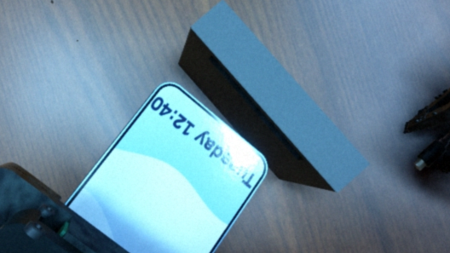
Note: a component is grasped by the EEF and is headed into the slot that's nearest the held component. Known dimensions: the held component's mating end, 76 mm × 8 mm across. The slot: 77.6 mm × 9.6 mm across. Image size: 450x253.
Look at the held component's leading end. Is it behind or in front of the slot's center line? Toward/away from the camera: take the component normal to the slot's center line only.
in front
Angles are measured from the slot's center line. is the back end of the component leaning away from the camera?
no
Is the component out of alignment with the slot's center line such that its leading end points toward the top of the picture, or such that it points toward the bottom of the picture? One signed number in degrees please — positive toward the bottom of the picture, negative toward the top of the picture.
-12
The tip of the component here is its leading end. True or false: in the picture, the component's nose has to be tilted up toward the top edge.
False
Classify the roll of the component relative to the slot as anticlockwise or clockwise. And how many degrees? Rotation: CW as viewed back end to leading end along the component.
8 degrees clockwise
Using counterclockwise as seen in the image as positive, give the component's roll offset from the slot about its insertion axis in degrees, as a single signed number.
-8
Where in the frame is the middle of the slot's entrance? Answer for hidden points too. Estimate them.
(255, 108)
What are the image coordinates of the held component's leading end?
(219, 120)
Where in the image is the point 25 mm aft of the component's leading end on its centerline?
(192, 157)
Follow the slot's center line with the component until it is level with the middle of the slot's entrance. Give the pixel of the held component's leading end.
(249, 94)
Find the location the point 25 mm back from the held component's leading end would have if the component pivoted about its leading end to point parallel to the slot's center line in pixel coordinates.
(184, 151)
